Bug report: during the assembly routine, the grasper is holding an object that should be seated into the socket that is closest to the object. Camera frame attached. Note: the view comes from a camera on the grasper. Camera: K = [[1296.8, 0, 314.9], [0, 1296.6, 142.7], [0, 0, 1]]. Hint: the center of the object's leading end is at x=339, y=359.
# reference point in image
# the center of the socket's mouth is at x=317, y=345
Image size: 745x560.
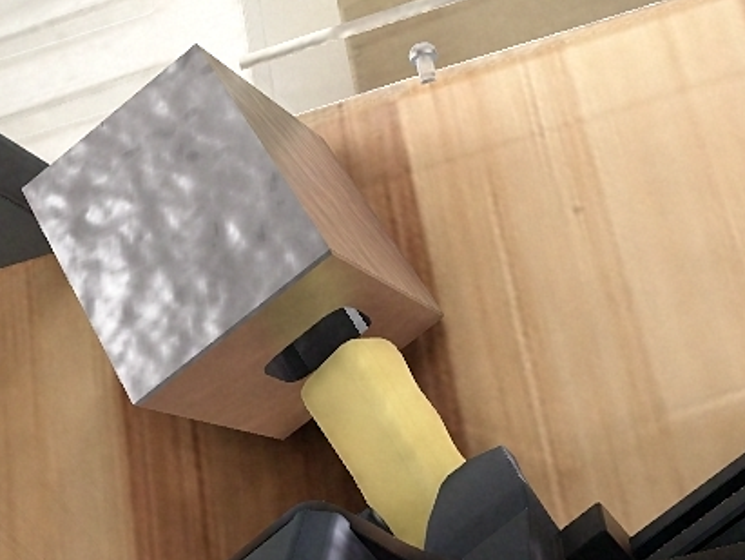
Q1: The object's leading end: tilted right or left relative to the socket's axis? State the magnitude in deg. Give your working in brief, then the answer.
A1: Leading end at x=339, y=359
20 mm back along its center line: x=412, y=473
If it were straight, that would be at x=410, y=473
The difference has a component of 2.0 px right
At about 7.09 px/mm, that's 2.0 / 7.09 = 0.3 mm
Its rear end leans asin(0.3 / 20) = 1° that way, so its leading end points left
So: Left, 1°
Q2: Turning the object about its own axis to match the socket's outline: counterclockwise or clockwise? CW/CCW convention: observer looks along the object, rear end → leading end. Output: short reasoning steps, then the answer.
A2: Across its leading end, its midline runs from x=313, y=387 to x=367, y=331
Matched to the socket, that would run from x=305, y=386 to x=374, y=332
So it's rolled about 20° counterclockwise
So: Clockwise
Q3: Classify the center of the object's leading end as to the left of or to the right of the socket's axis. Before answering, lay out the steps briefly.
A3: Leading end at x=339, y=359, socket at x=317, y=345
Gap along the axis ≈ 3.8 mm
Pushed straight in, it lands at x=327, y=339
Its miss has a component of 11.1 px right
Scale that way ≈ 6.68 px/mm
Offset = 11.1 / 6.68 = 1.7 mm
So: Right
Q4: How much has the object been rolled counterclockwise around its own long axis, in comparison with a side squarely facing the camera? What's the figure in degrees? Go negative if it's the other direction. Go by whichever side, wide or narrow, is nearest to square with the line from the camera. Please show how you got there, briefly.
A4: Across its leading end, its midline runs from x=313, y=387 to x=367, y=331
Square to the camera, that would run from x=301, y=384 to x=377, y=334
So it's rolled about 34° counterclockwise
So: 34
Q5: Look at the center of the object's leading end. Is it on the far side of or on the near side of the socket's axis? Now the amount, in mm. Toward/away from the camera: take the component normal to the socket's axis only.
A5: Near side, 0.2 mm
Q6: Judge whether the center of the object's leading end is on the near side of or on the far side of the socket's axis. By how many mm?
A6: Near side, 0.2 mm
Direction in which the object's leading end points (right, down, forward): [-0.51, -0.73, 0.46]
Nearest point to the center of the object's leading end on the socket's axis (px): x=330, y=366
